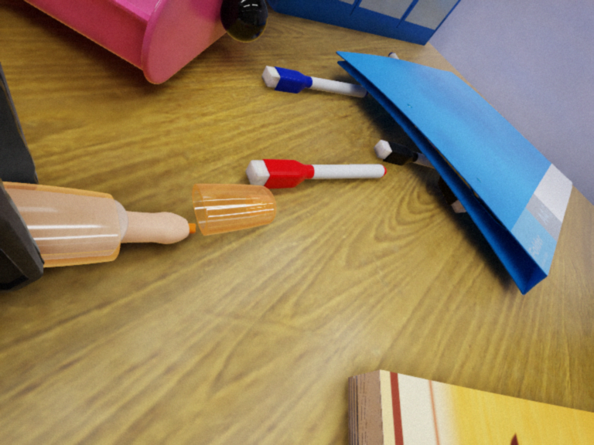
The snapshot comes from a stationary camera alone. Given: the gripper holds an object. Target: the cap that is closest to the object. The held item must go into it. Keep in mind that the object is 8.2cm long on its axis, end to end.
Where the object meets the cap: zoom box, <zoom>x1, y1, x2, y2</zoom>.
<zoom>120, 170, 250, 300</zoom>
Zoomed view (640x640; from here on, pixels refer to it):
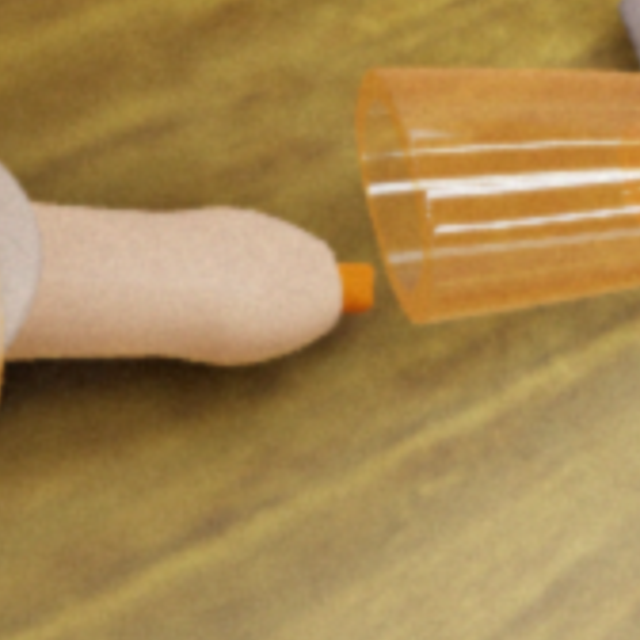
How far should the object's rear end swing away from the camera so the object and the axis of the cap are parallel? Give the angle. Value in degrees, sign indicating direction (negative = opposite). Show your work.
If it were straight, the object would be seen about 74° from end-on
It's seen about 59° from end-on
Its rear end leans 74 - 59 = 15° towards the camera, so its leading end points away from the camera
Answer: 15
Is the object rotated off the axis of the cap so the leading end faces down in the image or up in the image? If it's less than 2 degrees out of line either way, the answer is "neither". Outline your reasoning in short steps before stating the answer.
Leading end at [376, 288]
20 mm back along its center line: [147, 284]
If it were straight, that would be at [129, 316]
The difference has a component of 32.1 px up in the image
At about 12.48 px/mm, that's 32.1 / 12.48 = 2.6 mm
Its rear end leans asin(2.6 / 20) = 7° that way, so its leading end points down in the image
Answer: down
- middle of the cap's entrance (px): [392, 193]
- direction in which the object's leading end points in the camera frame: [0.66, 0.03, 0.75]
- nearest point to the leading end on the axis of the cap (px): [359, 196]
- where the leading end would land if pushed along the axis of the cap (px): [410, 284]
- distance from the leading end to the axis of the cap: 8.7 mm
